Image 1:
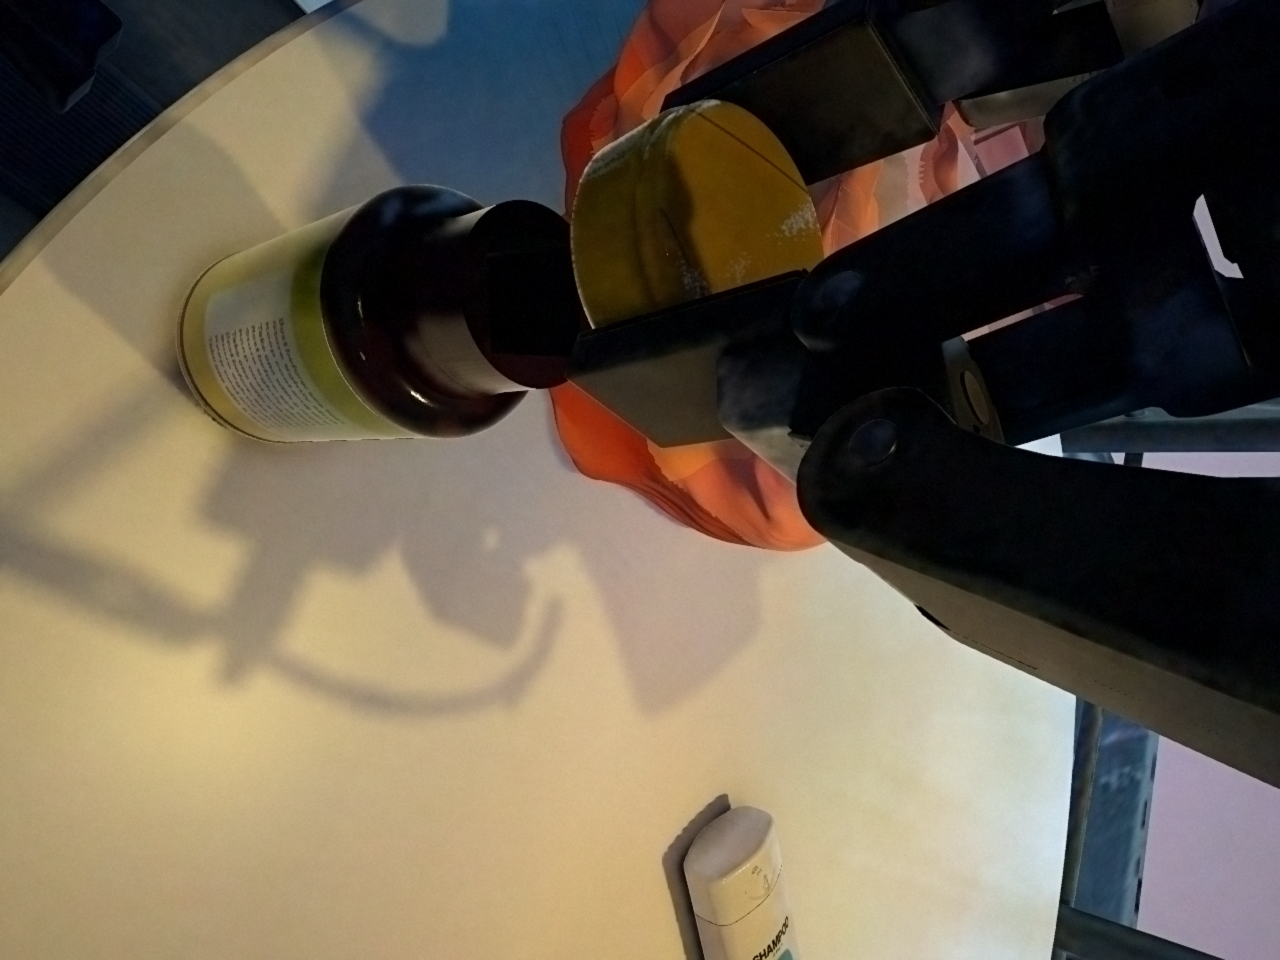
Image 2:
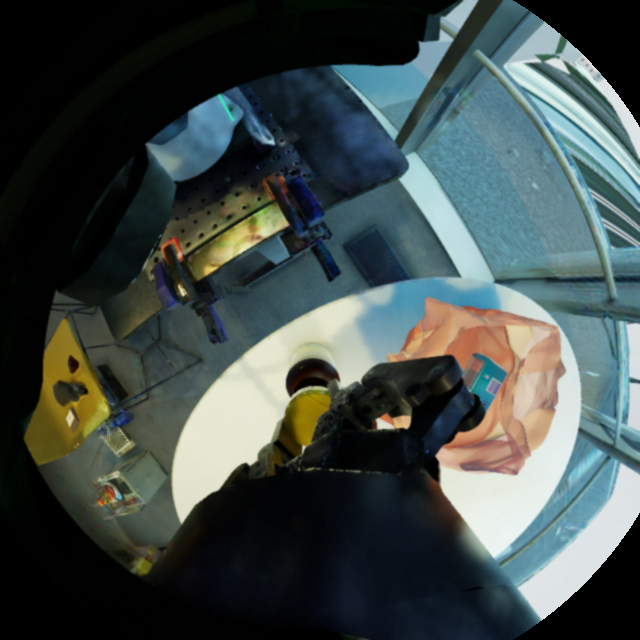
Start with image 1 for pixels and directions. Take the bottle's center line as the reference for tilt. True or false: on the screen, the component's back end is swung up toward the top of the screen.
True
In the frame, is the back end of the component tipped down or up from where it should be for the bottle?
up
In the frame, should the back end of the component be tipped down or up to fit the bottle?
down
